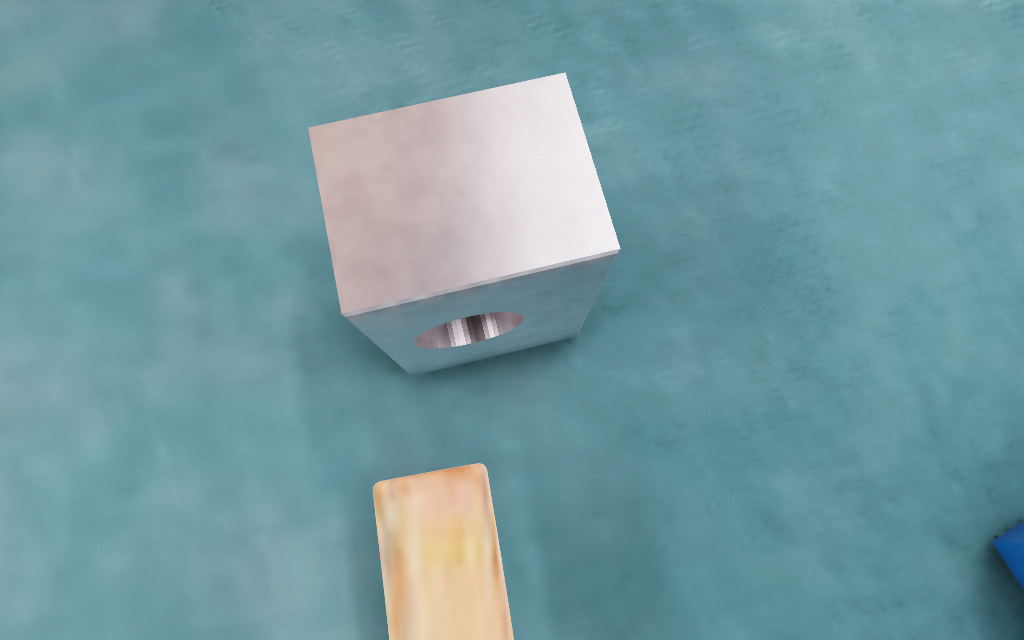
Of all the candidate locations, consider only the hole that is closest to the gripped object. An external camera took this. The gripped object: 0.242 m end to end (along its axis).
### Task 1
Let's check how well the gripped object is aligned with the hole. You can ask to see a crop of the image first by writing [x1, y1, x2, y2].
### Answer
[110, 120, 630, 640]
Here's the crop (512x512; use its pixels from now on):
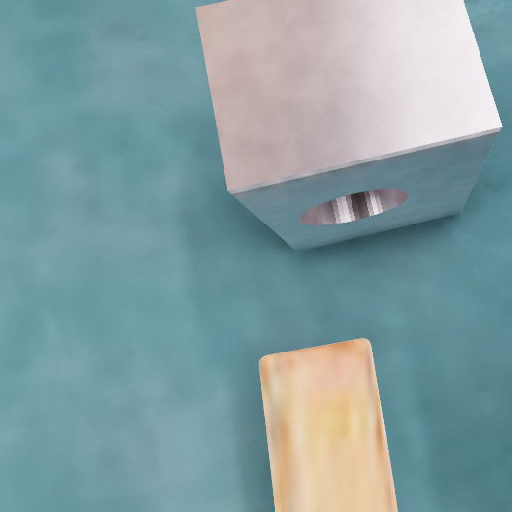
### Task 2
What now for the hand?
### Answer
Tilt the gripped object's back end 3.7 deg to the right, pivoting on its leading end. Shift the gripped object 16.5 mm to the right and 1.3 mm further from the camera. Then slide it straight in.
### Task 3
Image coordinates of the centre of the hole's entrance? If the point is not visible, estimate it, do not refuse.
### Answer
[354, 208]
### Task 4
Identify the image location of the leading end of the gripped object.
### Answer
[314, 346]
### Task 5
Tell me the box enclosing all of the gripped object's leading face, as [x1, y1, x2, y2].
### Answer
[258, 336, 369, 357]
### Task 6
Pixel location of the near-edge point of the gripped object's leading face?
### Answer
[311, 347]
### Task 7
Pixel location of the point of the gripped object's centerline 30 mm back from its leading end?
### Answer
[333, 484]
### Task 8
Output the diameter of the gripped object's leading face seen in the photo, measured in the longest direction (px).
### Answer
113 px
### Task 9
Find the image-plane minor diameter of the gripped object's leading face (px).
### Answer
2 px
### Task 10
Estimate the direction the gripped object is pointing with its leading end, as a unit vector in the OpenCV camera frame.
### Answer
[-0.17, -0.96, 0.23]
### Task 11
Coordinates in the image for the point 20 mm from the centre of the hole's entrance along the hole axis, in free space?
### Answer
[372, 285]
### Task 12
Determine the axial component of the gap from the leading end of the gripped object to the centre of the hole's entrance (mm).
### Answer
30.8 mm
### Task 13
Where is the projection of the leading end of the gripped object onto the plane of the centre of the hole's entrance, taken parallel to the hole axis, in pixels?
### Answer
[289, 221]
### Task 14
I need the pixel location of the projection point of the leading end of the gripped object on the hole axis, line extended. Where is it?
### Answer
[382, 329]
